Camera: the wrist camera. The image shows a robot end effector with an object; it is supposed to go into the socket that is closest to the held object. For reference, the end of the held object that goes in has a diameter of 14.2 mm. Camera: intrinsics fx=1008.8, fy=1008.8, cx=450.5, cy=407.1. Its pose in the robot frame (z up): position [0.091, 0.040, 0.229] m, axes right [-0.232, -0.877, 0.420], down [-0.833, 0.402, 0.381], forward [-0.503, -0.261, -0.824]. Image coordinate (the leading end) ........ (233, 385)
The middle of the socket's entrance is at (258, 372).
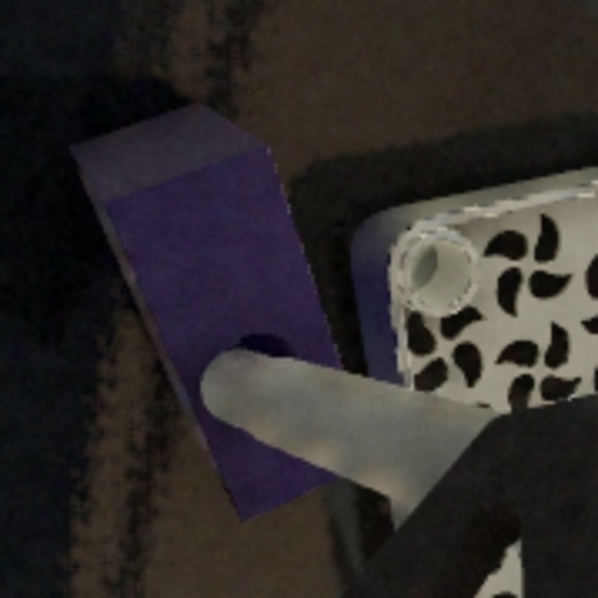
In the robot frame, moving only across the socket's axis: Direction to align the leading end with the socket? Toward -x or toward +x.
-x

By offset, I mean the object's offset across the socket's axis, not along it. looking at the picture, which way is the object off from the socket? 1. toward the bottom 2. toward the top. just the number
2

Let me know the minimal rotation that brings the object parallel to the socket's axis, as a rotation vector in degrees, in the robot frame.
[-15, -7, 0]

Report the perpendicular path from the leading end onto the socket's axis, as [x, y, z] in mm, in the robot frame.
[-5.3, -6.2, 0.0]

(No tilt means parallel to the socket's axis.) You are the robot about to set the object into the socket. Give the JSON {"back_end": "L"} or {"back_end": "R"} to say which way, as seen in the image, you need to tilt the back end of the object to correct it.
{"back_end": "L"}

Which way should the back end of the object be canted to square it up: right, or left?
It should be canted left.

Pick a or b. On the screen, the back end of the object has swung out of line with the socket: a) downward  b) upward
b

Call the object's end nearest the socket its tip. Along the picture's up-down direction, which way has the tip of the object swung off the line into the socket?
Downward

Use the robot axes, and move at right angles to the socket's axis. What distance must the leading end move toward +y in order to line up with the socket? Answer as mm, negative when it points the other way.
-6.2
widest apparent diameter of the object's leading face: 74 px
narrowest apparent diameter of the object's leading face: 67 px
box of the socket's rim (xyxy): [217, 333, 298, 410]
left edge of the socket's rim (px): (217, 379)
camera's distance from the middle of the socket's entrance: 19.2 cm
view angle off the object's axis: 26 degrees
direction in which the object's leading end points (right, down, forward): [-0.60, -0.16, 0.78]
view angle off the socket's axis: 26 degrees
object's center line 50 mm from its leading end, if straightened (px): (325, 522)
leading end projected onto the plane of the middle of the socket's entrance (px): (217, 361)
